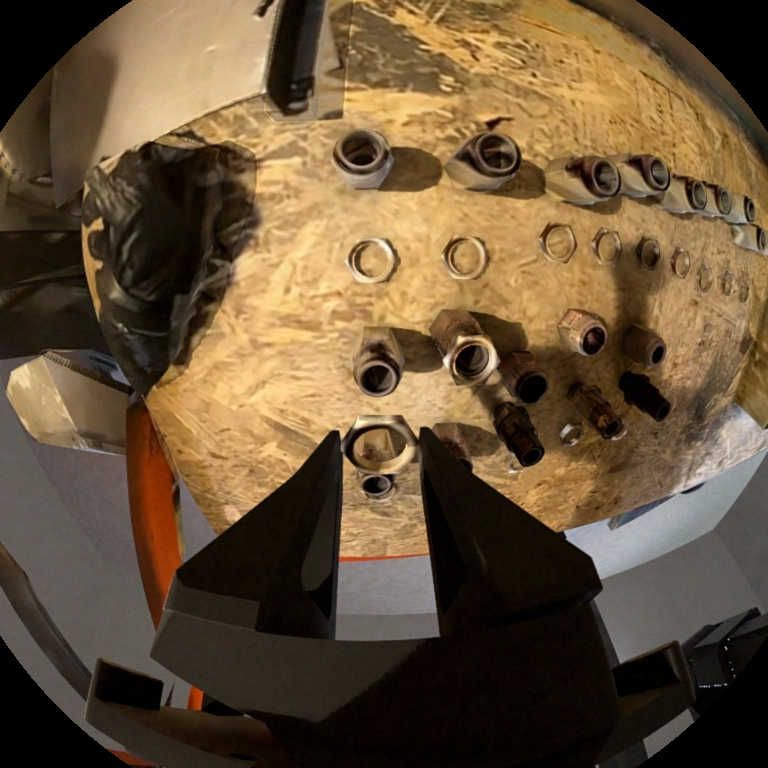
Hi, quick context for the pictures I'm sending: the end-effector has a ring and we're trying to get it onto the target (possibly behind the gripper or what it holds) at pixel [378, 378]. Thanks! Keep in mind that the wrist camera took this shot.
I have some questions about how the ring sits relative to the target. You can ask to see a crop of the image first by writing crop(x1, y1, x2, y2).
crop(290, 320, 470, 500)
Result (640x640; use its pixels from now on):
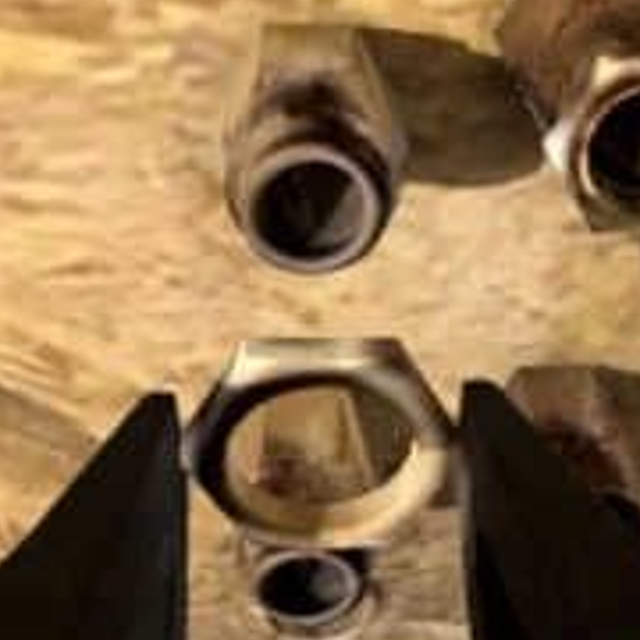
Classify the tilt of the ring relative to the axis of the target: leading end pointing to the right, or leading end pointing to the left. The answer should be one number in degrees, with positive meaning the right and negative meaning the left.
1
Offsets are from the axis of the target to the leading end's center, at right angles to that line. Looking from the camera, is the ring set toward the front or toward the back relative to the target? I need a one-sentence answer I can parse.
It is set toward the back.
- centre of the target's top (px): (313, 208)
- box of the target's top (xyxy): [236, 137, 390, 275]
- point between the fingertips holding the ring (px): (320, 432)
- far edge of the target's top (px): (317, 275)
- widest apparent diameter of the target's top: 154 px
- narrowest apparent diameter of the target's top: 136 px
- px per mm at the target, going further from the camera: 6.5
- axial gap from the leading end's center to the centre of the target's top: 47.8 mm
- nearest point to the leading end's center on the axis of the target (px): (326, 423)
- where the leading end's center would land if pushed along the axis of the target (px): (309, 220)
